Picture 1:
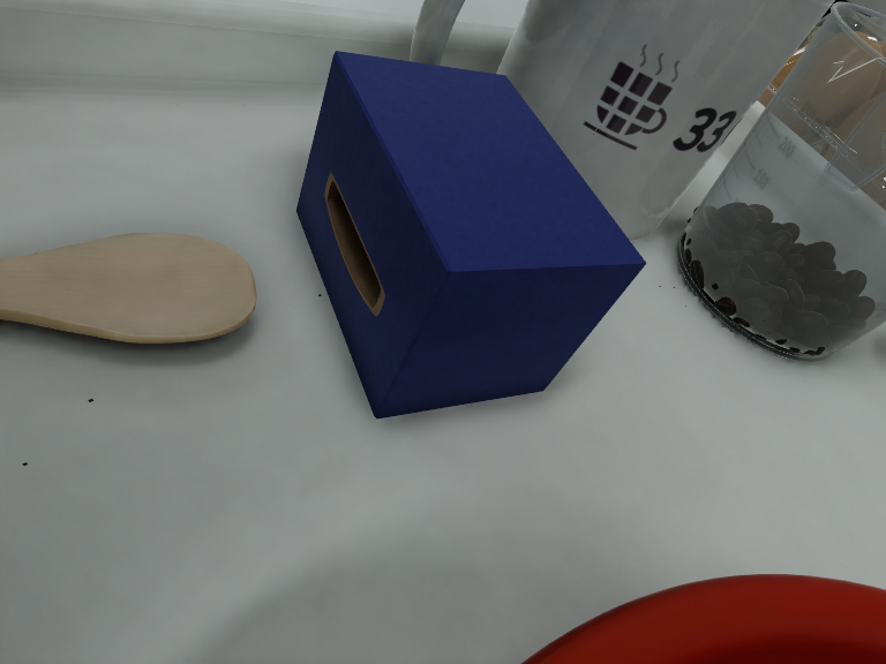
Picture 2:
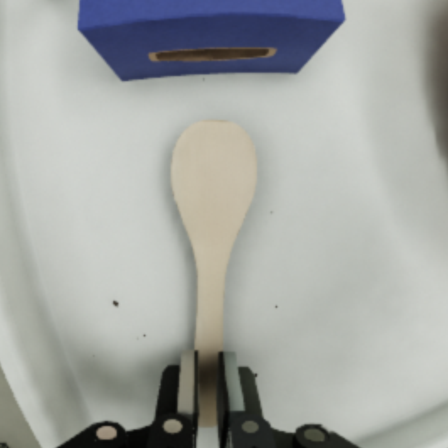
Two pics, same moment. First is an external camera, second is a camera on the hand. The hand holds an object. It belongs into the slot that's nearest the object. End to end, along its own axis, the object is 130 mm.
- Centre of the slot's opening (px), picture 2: [212, 54]
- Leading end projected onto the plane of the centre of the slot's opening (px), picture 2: [212, 66]
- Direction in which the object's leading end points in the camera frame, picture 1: [0.90, -0.04, 0.43]
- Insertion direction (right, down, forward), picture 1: [0.86, -0.08, 0.50]
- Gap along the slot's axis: 19.7 mm
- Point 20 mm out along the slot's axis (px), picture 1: [261, 247]

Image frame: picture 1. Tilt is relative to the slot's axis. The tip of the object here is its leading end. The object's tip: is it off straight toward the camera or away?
Toward, by 5°.

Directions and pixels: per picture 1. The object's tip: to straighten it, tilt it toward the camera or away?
Away, by 5°.
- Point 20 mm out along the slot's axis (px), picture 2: [216, 113]

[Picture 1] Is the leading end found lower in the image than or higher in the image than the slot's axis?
Lower

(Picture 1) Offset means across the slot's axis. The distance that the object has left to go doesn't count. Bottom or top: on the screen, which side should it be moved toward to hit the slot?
top
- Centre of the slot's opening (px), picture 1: [350, 245]
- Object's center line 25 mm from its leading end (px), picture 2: [213, 191]
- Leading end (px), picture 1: [255, 286]
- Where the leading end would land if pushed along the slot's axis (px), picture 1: [339, 282]
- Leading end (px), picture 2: [216, 119]

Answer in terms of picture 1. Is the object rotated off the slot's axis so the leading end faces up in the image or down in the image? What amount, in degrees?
Down, 2 deg

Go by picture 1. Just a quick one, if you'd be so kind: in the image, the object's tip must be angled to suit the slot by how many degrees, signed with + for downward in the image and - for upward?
-2°

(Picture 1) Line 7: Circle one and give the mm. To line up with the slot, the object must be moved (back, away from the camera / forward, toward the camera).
Forward, toward the camera, 8.2 mm

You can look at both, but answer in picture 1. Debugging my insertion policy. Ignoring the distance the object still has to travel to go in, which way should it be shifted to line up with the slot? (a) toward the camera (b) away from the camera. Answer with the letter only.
a
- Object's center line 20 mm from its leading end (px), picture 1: [156, 287]

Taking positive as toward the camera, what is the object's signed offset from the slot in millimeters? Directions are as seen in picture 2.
-11.7 mm
